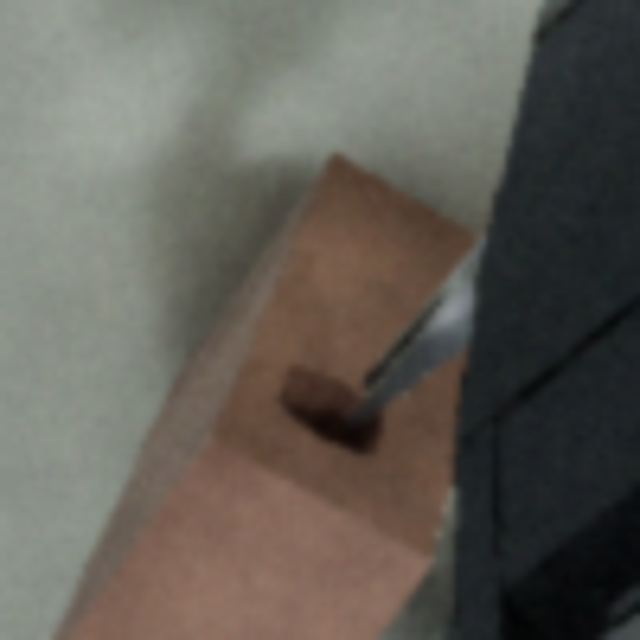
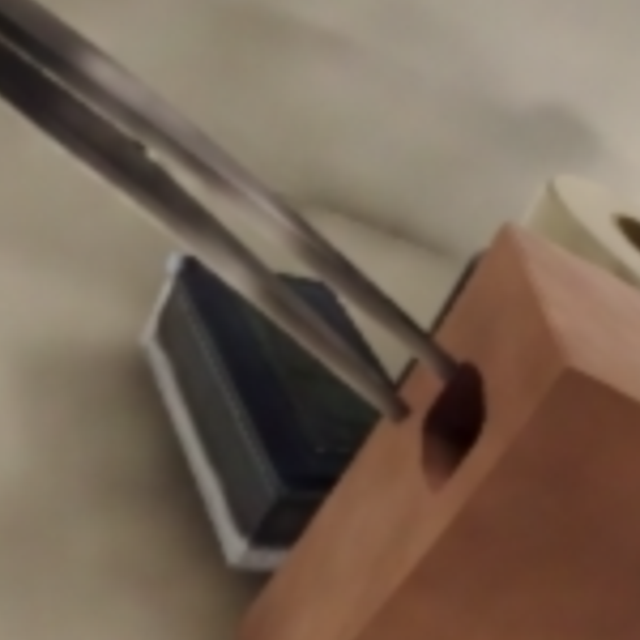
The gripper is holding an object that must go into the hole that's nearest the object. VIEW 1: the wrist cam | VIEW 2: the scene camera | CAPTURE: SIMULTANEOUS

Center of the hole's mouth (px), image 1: [331, 409]
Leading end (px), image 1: [357, 402]
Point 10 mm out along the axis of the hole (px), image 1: [384, 335]
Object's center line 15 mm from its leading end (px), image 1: [442, 327]
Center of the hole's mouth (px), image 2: [451, 424]
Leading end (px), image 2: [428, 396]
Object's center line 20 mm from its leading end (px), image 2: [252, 238]
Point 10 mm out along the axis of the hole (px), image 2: [347, 379]
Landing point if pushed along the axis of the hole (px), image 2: [453, 407]
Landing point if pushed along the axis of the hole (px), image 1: [343, 421]
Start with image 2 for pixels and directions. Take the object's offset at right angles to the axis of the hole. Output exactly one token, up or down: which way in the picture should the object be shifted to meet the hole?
down
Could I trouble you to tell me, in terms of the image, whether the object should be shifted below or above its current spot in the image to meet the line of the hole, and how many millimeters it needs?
Below, 1 mm
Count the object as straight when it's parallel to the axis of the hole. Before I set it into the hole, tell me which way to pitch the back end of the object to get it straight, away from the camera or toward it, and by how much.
Away from the camera by 2°
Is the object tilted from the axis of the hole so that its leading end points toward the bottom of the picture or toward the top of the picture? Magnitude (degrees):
Down, 17 degrees
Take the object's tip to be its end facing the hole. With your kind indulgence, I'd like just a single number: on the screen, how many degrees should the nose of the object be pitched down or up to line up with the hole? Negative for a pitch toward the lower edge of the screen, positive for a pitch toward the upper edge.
+17°
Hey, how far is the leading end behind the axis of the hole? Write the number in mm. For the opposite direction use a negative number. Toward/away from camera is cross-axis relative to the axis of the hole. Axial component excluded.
+1
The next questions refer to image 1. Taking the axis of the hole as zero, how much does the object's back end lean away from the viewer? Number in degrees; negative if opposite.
-15
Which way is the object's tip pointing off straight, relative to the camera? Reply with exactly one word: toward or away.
away
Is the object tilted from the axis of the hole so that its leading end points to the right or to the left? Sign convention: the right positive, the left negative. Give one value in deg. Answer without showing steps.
-9
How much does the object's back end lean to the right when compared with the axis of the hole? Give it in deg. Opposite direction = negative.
+9
